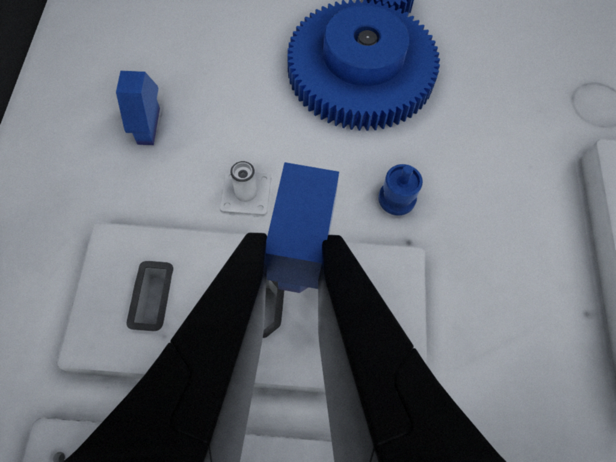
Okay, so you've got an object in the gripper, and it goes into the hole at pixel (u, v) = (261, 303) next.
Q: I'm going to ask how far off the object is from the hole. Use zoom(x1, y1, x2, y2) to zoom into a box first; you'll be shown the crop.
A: zoom(180, 160, 420, 400)
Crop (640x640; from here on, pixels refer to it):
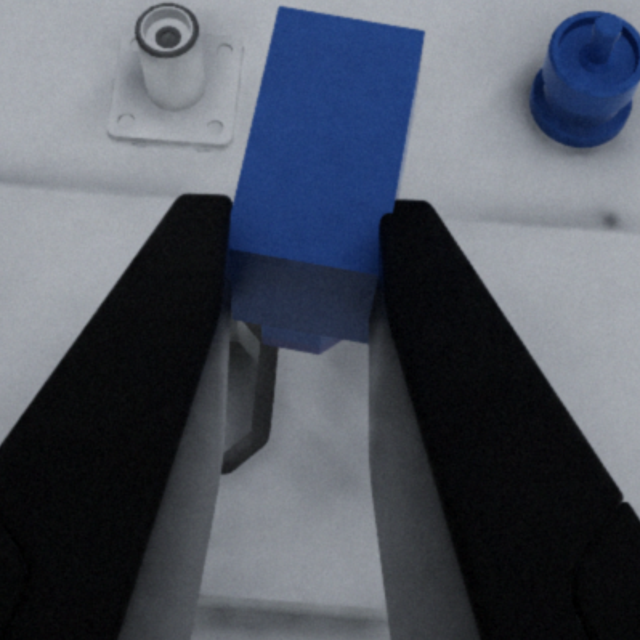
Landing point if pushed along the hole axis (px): [317, 404]
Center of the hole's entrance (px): [216, 381]
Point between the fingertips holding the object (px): [288, 244]
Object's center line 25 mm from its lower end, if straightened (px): [327, 143]
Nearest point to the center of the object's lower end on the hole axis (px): [190, 233]
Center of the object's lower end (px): [323, 262]
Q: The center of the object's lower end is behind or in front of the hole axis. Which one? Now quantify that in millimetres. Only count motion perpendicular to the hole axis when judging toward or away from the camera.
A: In front, 4.0 mm
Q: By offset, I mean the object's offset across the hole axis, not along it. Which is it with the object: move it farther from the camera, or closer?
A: Move it farther from the camera, 4.0 mm.
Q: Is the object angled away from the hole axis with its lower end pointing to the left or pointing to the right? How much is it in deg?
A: 0°
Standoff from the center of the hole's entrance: 46.9 mm
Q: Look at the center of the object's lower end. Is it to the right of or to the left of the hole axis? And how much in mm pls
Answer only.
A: Right, 12.2 mm
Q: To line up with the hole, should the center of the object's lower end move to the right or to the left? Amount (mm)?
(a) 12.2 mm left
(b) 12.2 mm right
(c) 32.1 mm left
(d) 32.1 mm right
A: a
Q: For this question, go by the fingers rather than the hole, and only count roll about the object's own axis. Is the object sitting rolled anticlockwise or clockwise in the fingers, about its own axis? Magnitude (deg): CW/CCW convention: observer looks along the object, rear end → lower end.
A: Clockwise, 10°
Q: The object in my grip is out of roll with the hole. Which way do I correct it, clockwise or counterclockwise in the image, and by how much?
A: Counterclockwise, by 8°.
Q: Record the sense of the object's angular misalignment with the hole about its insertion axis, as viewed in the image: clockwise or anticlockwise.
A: clockwise
